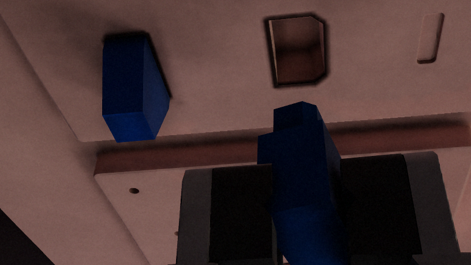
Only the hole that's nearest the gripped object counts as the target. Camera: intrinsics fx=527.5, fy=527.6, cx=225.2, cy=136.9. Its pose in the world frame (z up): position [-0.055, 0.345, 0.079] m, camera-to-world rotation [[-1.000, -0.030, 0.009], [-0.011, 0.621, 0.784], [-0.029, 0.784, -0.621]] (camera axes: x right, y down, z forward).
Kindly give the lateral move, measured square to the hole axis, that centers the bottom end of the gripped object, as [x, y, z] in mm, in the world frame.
[0.4, 0.1, 0.0]

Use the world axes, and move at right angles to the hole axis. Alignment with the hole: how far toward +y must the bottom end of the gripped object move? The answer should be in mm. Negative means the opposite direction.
0

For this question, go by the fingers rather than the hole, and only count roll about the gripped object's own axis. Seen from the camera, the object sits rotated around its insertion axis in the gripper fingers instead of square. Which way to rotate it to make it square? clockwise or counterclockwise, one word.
clockwise

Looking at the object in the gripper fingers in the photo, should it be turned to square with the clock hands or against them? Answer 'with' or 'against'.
with

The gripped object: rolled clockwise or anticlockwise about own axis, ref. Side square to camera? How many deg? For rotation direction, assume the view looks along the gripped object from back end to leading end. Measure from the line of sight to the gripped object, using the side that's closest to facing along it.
16.4 deg anticlockwise

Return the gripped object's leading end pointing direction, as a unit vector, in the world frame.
[-0.03, 0.09, -1.00]

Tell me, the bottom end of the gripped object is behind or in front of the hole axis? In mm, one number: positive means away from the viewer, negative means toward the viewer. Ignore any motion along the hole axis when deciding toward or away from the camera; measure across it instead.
0

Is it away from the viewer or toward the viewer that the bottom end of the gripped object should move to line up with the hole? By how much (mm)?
0 mm

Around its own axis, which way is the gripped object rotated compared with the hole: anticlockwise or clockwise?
Anticlockwise

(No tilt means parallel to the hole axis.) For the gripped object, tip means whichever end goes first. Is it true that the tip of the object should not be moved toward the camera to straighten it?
No

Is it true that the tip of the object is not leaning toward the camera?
Yes

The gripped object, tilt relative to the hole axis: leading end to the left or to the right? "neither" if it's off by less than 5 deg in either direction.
neither

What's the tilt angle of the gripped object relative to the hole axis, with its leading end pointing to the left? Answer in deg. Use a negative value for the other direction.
-1.0

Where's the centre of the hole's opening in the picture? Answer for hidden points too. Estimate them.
(298, 53)

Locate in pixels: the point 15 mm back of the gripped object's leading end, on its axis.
(311, 192)

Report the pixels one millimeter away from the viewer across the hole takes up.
3.3

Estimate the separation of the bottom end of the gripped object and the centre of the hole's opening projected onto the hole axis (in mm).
23

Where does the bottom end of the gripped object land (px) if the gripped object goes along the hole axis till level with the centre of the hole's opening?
(300, 52)

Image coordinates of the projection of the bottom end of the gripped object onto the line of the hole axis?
(305, 132)

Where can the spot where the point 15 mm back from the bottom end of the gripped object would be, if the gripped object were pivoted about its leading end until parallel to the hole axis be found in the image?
(312, 197)
